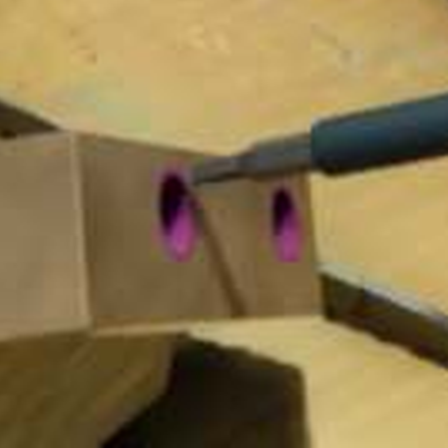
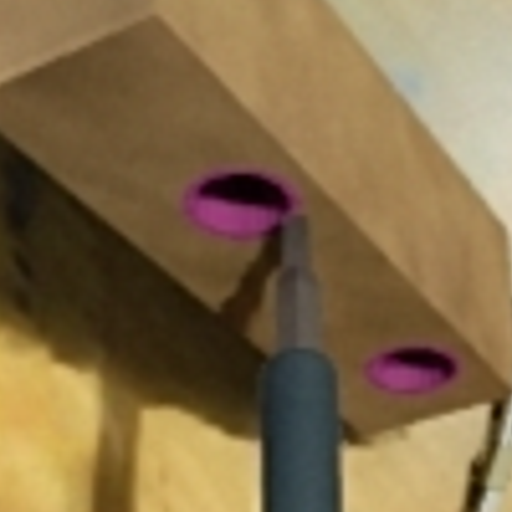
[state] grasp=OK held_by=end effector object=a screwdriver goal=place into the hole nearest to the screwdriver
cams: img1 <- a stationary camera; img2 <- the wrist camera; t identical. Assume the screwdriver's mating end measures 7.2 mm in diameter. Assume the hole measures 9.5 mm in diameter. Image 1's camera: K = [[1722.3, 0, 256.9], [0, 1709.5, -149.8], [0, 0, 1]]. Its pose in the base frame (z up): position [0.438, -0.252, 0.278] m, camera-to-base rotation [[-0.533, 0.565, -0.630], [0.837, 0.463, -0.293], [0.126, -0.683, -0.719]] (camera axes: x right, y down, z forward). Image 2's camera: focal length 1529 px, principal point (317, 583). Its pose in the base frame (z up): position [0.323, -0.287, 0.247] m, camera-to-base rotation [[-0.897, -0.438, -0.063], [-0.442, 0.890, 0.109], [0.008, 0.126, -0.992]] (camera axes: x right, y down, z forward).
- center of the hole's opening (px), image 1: (176, 212)
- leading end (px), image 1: (192, 175)
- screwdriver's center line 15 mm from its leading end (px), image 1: (302, 153)
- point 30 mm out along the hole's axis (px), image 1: (412, 181)
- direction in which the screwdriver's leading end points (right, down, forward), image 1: [-0.90, 0.25, 0.37]
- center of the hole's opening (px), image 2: (241, 204)
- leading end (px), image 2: (296, 216)
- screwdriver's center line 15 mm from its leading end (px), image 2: (298, 345)
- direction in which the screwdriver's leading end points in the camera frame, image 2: [-0.02, -0.90, 0.44]
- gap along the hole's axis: 1.3 mm
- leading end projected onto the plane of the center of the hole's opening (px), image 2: (296, 205)
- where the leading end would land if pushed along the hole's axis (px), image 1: (183, 177)
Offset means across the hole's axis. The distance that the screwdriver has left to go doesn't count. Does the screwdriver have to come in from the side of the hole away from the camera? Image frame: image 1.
Yes
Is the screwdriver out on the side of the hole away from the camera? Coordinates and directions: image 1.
Yes
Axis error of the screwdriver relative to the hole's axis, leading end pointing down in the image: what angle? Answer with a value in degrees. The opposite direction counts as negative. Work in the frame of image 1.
3
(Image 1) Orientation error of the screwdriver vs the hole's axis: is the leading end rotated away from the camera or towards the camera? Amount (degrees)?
3 deg away
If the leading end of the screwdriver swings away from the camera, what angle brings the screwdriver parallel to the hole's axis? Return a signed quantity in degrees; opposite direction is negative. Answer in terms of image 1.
-3
